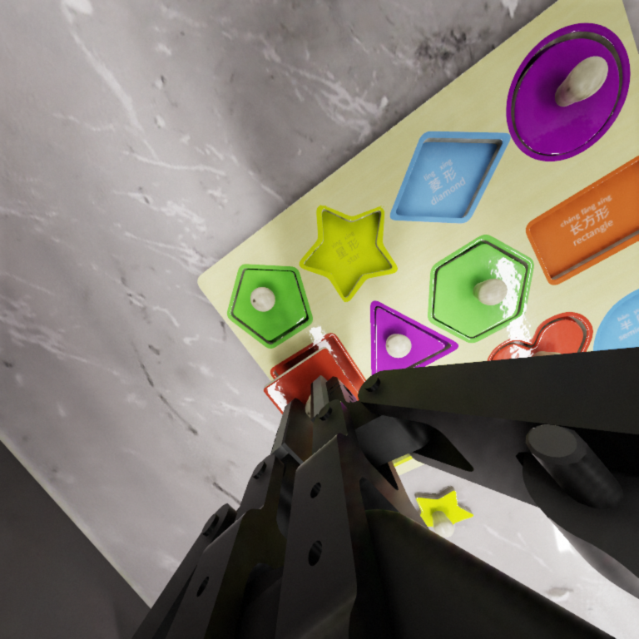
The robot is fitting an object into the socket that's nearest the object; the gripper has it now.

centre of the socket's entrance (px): x=321, y=382
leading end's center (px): x=314, y=393
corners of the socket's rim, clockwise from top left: x=271, y=371, x=331, y=334, x=370, y=392, x=311, y=424
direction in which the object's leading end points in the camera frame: [-0.11, -0.19, 0.98]
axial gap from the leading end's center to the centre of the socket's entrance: 11 mm
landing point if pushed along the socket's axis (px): x=316, y=383
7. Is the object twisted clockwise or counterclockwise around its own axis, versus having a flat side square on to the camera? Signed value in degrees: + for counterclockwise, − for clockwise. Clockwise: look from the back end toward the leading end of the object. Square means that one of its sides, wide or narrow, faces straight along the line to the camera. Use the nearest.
25
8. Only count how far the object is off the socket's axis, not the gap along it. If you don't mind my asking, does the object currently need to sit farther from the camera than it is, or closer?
closer
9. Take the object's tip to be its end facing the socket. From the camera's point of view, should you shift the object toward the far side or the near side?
The near side
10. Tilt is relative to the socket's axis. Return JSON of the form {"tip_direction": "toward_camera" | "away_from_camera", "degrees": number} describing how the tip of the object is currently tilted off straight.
{"tip_direction": "away_from_camera", "degrees": 3}
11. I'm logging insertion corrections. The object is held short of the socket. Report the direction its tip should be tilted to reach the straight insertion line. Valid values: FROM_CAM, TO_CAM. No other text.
TO_CAM
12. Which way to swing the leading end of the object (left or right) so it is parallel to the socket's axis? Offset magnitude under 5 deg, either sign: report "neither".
right
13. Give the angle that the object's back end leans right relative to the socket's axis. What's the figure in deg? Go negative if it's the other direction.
9
